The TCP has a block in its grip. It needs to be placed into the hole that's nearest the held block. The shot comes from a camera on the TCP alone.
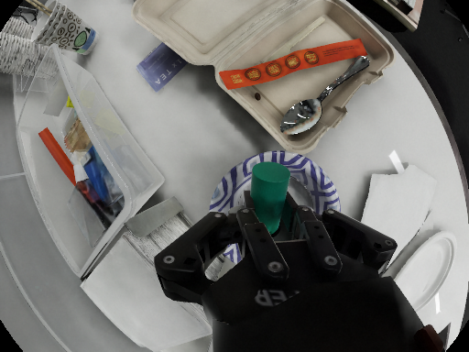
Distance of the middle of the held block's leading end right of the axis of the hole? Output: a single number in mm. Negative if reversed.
0.0
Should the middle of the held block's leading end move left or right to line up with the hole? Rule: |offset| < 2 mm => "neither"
neither
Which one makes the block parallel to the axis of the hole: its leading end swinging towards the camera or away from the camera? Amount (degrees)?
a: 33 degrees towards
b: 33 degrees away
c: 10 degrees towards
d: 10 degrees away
c
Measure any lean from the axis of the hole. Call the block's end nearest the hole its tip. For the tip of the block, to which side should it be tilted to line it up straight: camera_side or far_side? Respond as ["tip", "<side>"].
["tip", "camera_side"]
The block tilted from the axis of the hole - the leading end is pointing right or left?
left
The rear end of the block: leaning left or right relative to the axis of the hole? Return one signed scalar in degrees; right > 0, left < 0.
15
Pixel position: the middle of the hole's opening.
(264, 229)
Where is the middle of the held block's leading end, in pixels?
(263, 223)
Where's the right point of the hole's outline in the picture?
(280, 225)
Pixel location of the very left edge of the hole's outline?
(247, 232)
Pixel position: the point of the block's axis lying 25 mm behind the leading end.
(266, 204)
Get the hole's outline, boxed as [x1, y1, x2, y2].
[247, 218, 280, 240]
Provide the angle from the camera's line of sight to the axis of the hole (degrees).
50
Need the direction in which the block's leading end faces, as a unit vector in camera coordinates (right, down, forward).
[-0.03, 0.84, 0.55]
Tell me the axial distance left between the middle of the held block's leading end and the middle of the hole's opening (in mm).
7.2
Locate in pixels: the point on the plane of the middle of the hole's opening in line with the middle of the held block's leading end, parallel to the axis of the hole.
(264, 229)
